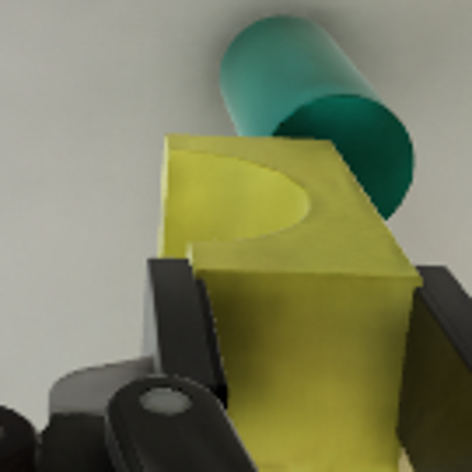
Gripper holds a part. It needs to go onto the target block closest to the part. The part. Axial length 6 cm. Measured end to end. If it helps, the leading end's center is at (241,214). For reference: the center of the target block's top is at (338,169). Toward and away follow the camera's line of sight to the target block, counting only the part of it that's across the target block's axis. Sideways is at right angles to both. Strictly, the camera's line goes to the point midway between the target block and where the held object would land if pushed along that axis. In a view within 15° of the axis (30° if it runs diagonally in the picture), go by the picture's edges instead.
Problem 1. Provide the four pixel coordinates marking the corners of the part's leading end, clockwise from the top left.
(164,132), (330,139), (315,292), (155,287)

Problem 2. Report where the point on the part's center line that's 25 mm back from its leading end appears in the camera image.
(261,270)

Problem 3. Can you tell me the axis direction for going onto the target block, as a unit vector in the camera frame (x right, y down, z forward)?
[-0.07, -0.31, 0.95]

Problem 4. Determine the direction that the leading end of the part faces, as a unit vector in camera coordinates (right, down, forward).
[-0.05, -0.27, 0.96]

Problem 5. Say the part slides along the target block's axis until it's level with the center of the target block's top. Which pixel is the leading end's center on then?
(238,206)

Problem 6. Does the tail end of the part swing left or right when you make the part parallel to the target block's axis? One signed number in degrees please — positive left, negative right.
0

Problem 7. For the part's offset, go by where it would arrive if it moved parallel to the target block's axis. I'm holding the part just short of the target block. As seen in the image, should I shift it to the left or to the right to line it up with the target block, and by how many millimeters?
To the right, 19.0 mm

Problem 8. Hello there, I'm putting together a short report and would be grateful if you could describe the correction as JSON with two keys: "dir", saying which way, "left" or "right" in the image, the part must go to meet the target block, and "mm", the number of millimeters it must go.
{"dir": "right", "mm": 19.0}

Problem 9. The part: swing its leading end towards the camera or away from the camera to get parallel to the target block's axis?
towards
